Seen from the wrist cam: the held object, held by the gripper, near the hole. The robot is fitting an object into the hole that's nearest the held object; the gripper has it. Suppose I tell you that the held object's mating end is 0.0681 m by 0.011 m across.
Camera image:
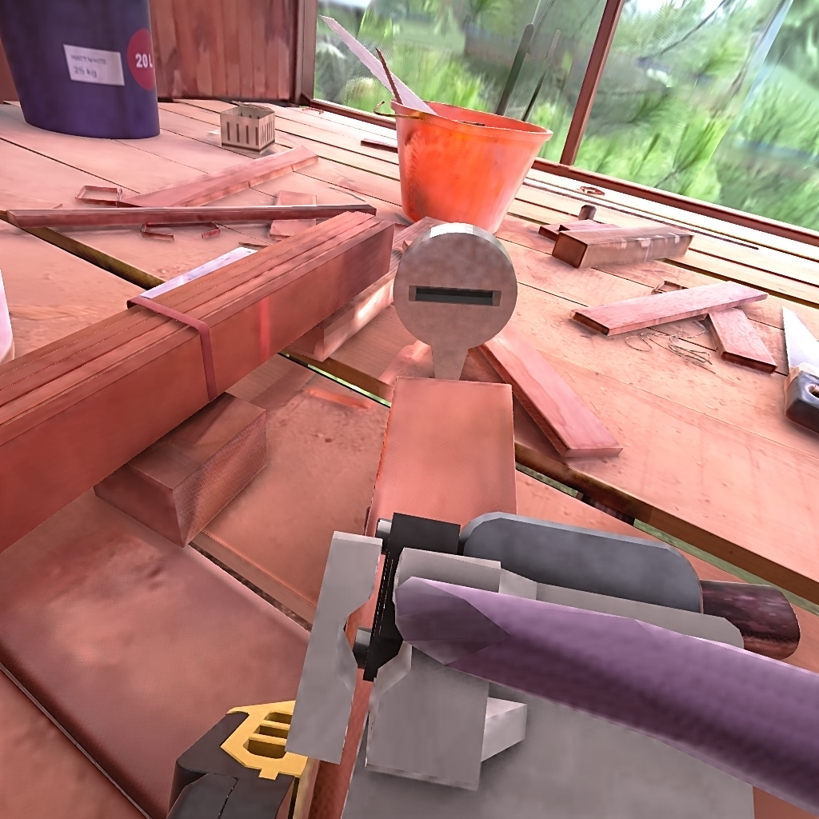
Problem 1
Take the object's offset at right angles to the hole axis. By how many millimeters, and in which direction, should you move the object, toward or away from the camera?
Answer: 10.0 mm away from the camera

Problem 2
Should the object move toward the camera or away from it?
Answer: away

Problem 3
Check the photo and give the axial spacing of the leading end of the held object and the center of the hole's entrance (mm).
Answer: 162.6

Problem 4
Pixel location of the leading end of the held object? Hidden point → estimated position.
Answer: (453, 386)

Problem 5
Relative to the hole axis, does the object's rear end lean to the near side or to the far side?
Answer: Far side

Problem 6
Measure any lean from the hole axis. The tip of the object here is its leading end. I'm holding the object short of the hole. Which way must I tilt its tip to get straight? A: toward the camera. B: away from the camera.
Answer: B

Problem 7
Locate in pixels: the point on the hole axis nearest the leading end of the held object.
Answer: (452, 400)

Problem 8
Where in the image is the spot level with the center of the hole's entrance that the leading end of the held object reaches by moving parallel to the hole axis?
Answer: (455, 285)

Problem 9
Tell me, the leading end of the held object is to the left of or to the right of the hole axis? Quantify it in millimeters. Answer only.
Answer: 0.4 mm right

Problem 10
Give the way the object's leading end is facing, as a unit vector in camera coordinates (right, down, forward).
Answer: [0.10, -0.65, 0.75]

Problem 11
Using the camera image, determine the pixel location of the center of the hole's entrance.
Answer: (454, 295)
